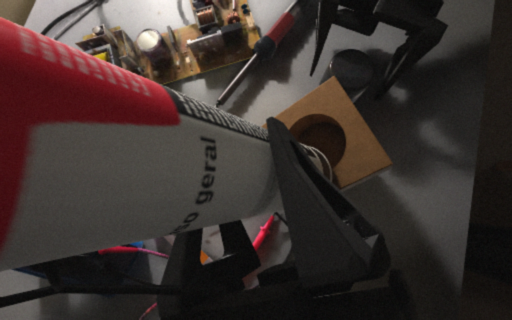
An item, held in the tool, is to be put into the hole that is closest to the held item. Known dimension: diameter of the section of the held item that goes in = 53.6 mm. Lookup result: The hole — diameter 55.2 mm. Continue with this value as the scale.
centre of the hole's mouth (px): (313, 143)
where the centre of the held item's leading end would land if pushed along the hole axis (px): (302, 176)
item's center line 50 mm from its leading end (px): (276, 173)
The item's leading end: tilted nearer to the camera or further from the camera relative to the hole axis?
nearer
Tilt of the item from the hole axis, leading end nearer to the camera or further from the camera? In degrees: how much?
nearer, 3°
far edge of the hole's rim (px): (286, 135)
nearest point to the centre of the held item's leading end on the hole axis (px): (312, 143)
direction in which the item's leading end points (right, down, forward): [0.53, 0.09, 0.84]
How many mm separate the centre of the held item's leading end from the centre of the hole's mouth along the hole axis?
Hard to tell at this size: about 0 to 21 mm. A closer look would help.
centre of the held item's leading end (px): (302, 175)
